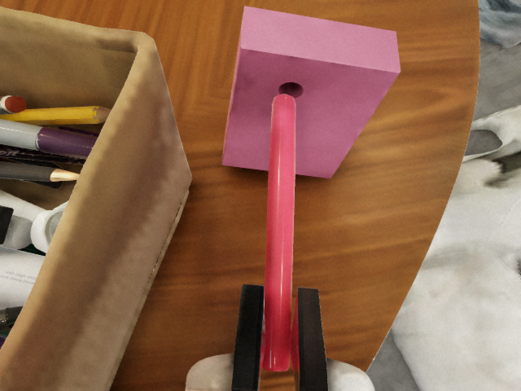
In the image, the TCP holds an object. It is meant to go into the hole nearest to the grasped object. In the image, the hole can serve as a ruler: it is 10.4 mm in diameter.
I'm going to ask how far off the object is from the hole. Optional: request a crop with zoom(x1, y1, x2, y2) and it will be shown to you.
zoom(150, 10, 340, 200)
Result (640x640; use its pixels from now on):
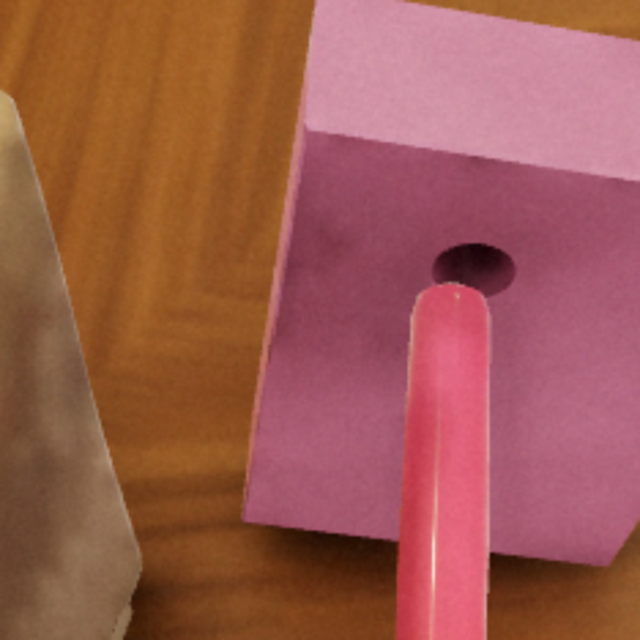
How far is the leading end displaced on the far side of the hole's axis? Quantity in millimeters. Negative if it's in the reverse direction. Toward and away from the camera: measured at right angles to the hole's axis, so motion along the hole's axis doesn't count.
-8.8
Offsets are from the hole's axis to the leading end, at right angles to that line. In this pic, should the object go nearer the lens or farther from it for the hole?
Farther
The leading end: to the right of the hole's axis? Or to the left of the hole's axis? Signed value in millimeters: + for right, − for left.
-2.5
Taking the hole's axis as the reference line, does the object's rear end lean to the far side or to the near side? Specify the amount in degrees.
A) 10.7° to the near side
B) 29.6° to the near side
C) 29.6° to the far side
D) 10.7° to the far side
D
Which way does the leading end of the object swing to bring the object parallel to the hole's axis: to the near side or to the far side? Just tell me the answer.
far side
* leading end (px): [451, 292]
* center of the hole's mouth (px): [473, 271]
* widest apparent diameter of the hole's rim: 85 px
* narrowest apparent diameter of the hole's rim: 55 px
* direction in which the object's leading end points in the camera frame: [0.04, -0.96, 0.27]
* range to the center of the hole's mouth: 18.5 cm
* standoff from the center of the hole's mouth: 10.5 mm
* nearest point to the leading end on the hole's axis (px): [471, 340]
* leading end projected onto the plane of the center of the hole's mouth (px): [453, 221]
